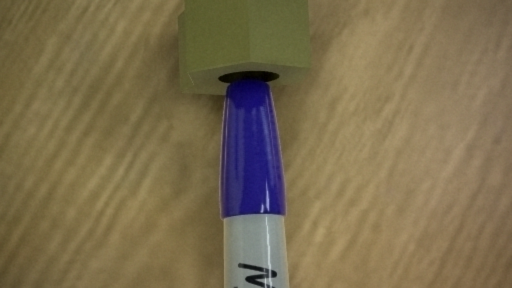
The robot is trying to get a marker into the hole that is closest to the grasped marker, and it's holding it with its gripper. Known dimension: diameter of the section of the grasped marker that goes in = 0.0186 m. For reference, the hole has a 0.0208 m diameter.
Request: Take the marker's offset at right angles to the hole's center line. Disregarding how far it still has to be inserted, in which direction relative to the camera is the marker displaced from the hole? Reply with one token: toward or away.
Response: away
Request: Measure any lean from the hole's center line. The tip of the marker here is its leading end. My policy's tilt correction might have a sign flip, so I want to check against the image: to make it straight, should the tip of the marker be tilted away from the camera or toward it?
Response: The tip should be tilted toward the camera.
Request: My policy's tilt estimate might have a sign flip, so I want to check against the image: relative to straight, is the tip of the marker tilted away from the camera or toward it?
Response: The tip is tilted away from the camera.
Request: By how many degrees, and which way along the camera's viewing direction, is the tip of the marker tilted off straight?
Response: 12° away from the camera
